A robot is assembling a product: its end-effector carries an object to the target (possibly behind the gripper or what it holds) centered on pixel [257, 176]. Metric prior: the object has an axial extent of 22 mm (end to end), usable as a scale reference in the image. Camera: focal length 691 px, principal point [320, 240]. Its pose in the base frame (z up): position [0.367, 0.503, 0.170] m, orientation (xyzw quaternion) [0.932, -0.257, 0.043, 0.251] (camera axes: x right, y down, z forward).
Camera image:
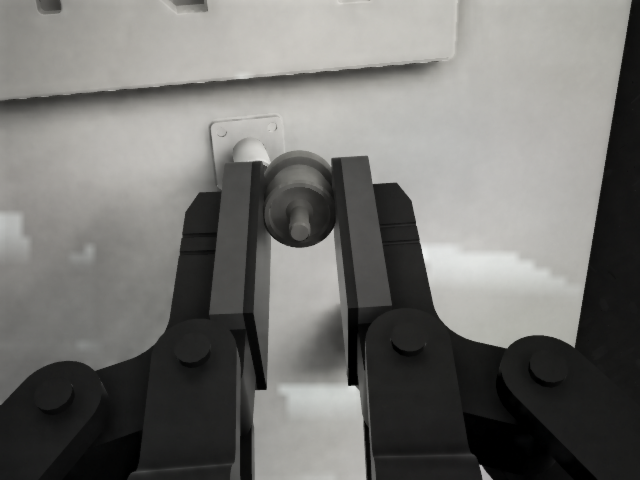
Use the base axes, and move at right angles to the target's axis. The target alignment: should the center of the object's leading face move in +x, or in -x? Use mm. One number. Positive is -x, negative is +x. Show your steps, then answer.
Move right ≈ -7.6 mm, along [0.99, -0.15, 0.00]
Move away from the camera ≈ 3.3 mm, along [-0.15, -0.99, 0.00]
x: -7.6 × 0.99 + 3.3 × -0.15 = -8.0 mm
Answer: 8.0

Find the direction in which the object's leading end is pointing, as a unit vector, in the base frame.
[0.16, -0.09, -0.98]

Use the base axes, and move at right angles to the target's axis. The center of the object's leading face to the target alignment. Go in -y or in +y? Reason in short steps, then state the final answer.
Move right ≈ -7.6 mm, along [0.99, -0.15, 0.00]
Move away from the camera ≈ 3.3 mm, along [-0.15, -0.99, 0.00]
y: -7.6 × -0.15 + 3.3 × -0.99 = -2.1 mm
Answer: -y

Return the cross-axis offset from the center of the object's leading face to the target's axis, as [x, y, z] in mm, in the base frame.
[-8.0, -2.1, 0.0]

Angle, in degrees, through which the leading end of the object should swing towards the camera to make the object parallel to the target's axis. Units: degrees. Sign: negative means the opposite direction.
4

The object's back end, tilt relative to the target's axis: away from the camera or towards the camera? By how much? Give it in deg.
Towards, 4 degrees

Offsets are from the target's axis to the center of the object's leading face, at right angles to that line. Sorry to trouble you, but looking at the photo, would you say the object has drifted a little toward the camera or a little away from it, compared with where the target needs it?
toward

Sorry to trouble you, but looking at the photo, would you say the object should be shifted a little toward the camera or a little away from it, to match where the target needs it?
away

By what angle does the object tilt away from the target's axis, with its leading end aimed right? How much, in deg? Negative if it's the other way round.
10

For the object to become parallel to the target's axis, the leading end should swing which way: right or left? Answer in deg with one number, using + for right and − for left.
-10

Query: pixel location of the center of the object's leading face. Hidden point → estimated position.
[299, 184]

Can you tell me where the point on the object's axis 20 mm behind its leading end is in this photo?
[299, 227]

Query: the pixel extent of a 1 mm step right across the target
4.4

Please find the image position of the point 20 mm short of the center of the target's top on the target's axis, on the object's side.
[270, 212]

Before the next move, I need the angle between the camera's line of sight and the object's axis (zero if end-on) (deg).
22 degrees

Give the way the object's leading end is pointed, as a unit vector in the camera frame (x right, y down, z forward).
[-0.03, -0.45, 0.89]

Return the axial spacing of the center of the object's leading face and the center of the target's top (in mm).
20.1 mm

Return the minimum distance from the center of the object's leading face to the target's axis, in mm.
8.3 mm

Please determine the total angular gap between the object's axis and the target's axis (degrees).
10 degrees
